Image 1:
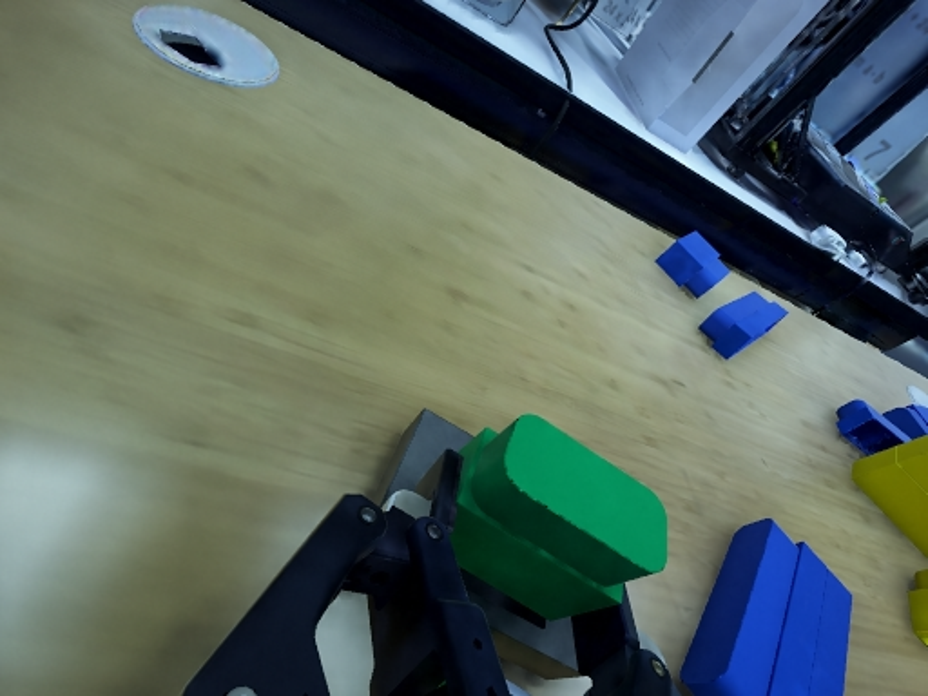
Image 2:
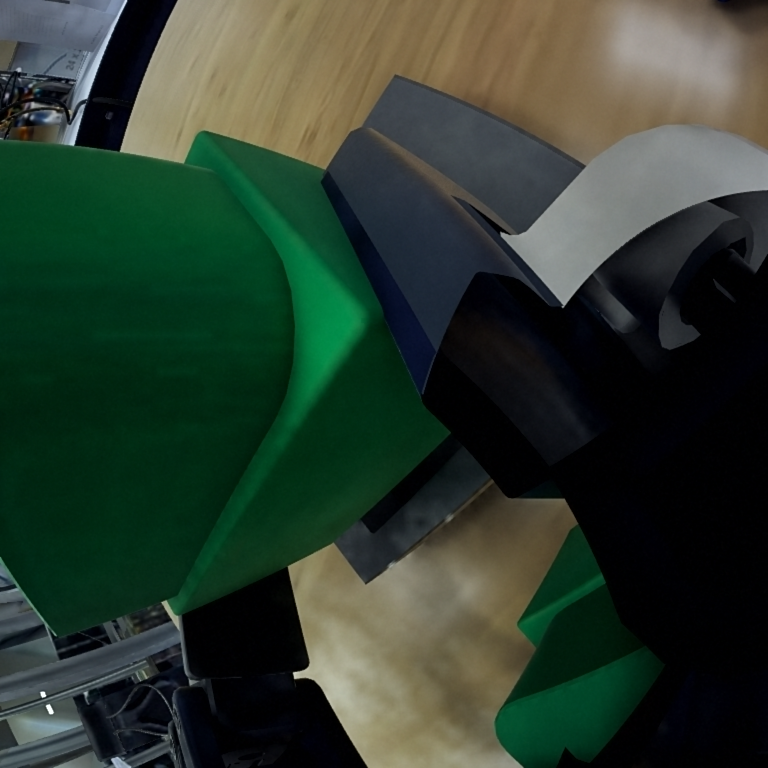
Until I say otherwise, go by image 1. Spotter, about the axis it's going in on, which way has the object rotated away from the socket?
Clockwise
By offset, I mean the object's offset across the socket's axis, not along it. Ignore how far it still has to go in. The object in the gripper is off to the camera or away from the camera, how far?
To the camera, 1.0 mm.
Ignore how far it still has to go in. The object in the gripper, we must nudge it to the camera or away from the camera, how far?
Away from the camera, 1.0 mm.
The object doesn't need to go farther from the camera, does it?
Yes, it does.
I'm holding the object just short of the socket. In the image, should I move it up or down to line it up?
down
